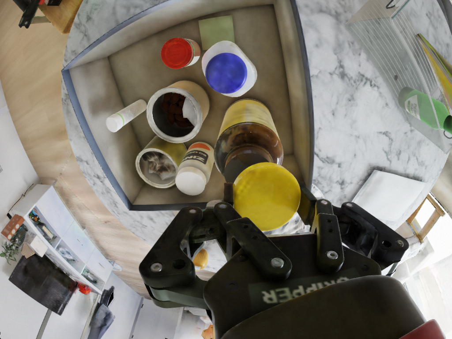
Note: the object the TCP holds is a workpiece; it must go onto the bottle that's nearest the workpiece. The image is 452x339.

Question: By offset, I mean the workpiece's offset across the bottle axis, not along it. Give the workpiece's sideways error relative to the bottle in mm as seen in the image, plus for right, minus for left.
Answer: +13.4 mm
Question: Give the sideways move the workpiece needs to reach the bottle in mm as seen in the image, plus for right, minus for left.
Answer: -13.4 mm
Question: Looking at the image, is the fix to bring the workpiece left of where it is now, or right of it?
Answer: The fix is to bring it left.
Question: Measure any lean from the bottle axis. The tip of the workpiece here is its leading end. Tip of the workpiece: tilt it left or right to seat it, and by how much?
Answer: Right by 7°
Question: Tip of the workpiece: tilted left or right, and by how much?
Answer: Left by 7°
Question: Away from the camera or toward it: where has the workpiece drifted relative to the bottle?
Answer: Toward it
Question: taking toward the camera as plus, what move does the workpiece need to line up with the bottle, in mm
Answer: -3.7 mm
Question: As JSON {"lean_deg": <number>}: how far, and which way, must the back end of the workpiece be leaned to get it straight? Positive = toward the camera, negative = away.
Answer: {"lean_deg": -20}
